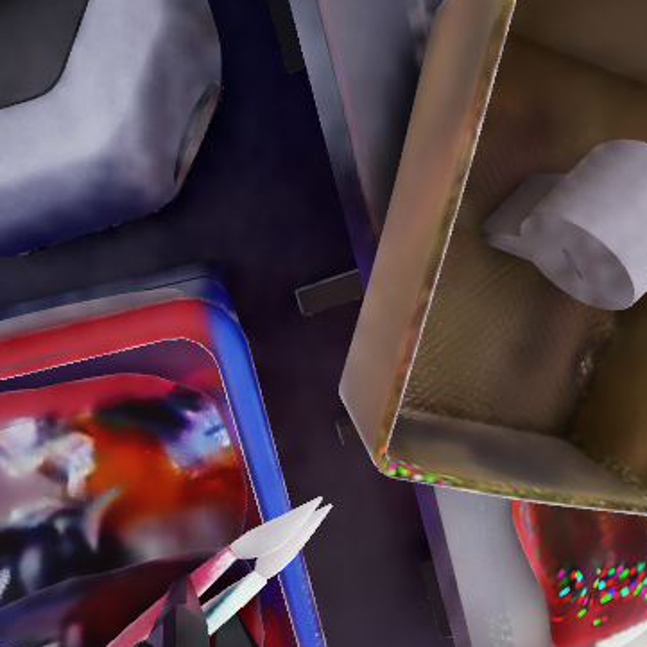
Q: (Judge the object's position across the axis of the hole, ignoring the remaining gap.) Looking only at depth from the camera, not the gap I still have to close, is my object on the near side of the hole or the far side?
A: It's on the far side.

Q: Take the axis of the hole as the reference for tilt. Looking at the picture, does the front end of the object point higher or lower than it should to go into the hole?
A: lower

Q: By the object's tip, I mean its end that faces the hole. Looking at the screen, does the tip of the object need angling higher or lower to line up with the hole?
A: Higher
